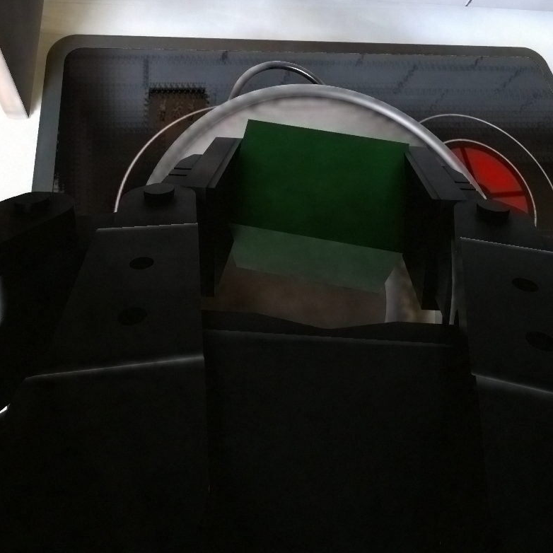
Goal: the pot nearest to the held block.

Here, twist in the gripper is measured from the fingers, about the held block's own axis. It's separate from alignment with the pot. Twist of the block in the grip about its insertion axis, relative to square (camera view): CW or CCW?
CW

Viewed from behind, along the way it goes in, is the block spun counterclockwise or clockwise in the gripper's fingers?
clockwise

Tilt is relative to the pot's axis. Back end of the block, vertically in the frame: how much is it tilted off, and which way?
1.6°, up

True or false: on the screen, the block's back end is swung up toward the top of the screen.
True

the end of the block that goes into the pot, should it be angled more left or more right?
left

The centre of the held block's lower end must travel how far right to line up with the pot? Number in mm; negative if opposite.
10.2

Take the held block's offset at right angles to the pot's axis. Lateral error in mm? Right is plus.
-10.2 mm

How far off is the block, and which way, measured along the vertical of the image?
2.1 mm toward the top

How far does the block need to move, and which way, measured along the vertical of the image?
2.1 mm toward the bottom

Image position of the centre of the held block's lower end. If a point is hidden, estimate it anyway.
(314,233)

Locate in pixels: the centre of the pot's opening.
(337,252)

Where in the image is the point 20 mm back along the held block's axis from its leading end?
(316,207)

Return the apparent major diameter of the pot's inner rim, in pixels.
414

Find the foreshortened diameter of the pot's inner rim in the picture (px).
361

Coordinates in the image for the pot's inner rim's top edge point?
(329,91)

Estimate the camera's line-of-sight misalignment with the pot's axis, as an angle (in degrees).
24.4

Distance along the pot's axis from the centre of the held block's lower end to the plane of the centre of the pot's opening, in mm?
9.7 mm

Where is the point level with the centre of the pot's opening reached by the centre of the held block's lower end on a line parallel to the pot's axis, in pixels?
(304,242)

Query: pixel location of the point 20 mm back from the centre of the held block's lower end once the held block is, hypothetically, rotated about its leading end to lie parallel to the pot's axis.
(336,209)
